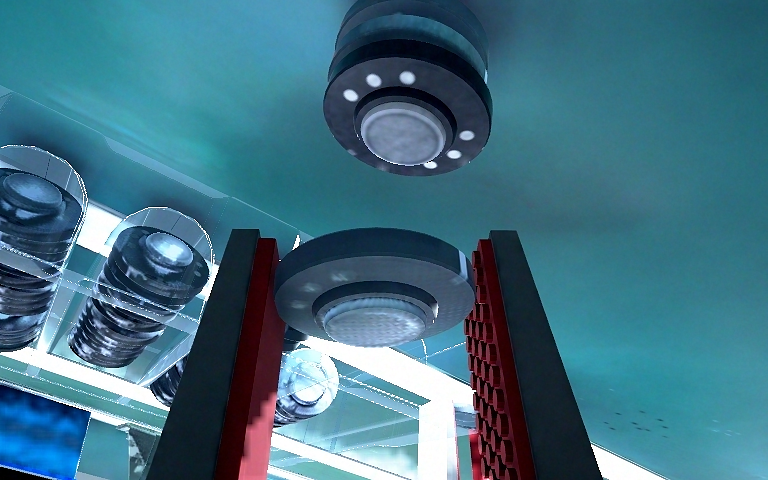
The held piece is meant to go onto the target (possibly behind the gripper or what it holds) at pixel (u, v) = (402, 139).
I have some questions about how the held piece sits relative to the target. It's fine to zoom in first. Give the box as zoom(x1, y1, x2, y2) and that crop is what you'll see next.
zoom(210, 70, 580, 440)
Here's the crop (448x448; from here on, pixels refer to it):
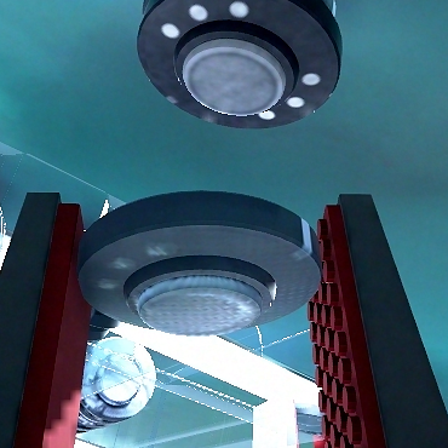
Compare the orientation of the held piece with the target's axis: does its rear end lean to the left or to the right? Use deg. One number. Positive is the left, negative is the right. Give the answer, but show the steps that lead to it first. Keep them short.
Leading end at (199, 255)
10 mm back along its center line: (200, 317)
If it were straight, that would be at (186, 316)
The difference has a component of 13.6 px to the right
At about 6.96 px/mm, that's 13.6 / 6.96 = 2.0 mm
Its rear end leans asin(2.0 / 10) = 12° that way, so its leading end points to the left
Final answer: -12
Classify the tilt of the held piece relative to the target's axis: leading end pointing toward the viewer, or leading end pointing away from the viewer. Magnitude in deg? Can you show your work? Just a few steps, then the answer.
If it were straight, the held piece would be seen about 63° from end-on
It's seen about 62° from end-on
Its rear end leans 63 - 62 = 1° toward the viewer, so its leading end points away from the viewer
Final answer: away, 1 degree
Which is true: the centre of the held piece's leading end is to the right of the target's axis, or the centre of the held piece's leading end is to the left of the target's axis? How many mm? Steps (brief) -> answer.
Leading end at (199, 255), target at (232, 84)
Gap along the axis ≈ 32.8 mm
Pushed straight on, it lands at (233, 92)
Its miss has a component of 2.6 px to the right
Scale that way ≈ 5.74 px/mm
Offset = 2.6 / 5.74 = 0.5 mm
Final answer: right, 0.5 mm
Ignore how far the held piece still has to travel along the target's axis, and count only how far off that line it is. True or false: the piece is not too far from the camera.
False
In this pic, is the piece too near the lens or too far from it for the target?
Too far
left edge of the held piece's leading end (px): (77, 251)
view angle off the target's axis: 49 degrees
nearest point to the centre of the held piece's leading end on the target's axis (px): (197, 249)
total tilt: 11 degrees
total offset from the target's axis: 1.9 mm
